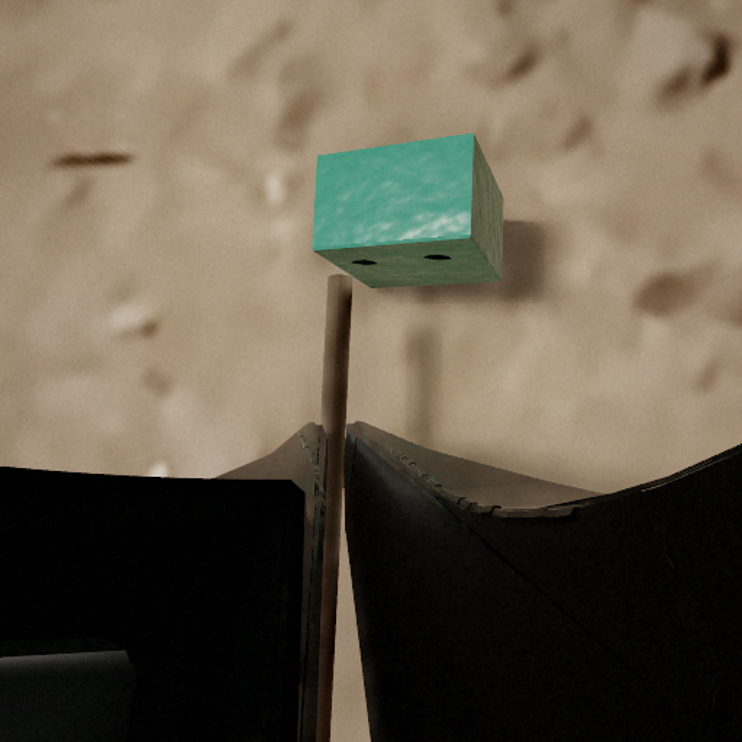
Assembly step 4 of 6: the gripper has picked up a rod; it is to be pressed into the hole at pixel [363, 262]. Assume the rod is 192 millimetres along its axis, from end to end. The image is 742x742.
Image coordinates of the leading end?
x=341, y=276

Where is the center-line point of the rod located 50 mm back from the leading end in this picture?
x=326, y=546

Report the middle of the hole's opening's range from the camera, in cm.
12.7 cm

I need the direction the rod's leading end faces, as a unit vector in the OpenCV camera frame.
[0.05, -0.99, 0.10]

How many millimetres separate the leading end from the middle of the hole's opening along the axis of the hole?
6 mm

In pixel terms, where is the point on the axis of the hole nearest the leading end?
x=362, y=288

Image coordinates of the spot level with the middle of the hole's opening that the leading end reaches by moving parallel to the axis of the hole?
x=342, y=247

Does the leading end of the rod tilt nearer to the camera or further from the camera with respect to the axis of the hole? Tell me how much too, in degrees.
Nearer, 1 deg

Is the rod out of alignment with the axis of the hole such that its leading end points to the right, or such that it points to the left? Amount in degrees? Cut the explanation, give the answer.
0 deg

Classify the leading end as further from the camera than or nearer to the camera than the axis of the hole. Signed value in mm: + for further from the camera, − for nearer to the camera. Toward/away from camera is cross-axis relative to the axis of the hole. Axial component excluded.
-9

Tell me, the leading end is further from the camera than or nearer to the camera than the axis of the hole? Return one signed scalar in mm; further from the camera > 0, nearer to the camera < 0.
-9

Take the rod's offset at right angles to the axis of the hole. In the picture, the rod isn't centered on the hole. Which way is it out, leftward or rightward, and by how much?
Leftward, 4 mm

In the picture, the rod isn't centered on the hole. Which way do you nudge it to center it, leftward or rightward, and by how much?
Rightward, 4 mm

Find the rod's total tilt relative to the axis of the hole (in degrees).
1 deg
